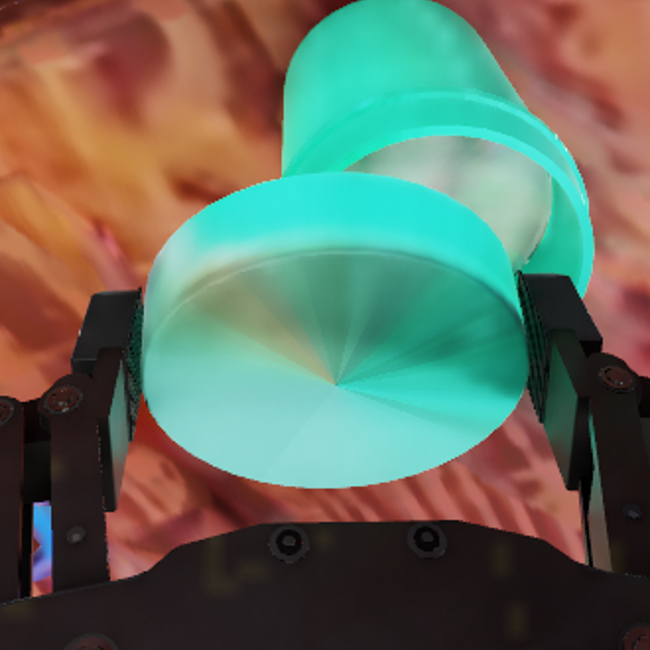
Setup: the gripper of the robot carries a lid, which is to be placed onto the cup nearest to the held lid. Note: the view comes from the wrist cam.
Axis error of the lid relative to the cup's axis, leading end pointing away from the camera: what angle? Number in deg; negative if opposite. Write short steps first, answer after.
Leading end at (329, 305)
10 mm back along its center line: (333, 355)
If it were straight, that would be at (333, 345)
The difference has a component of 11.1 px away from the camera
At about 4.82 px/mm, that's 11.1 / 4.82 = 2.3 mm
Its rear end leans asin(2.3 / 10) = 13° that way, so its leading end points towards the camera
Answer: -13

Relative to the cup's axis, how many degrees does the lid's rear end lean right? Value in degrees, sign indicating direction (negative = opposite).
-2

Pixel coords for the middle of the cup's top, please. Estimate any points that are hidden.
(438, 264)

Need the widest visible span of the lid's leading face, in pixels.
369 px

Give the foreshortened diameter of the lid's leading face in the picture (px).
239 px

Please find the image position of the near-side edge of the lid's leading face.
(296, 175)

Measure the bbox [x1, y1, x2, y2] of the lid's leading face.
[145, 172, 513, 412]

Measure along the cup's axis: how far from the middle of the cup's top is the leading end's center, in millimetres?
9.5 mm

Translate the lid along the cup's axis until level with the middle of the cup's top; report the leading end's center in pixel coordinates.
(326, 271)

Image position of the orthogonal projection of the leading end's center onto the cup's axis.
(447, 298)
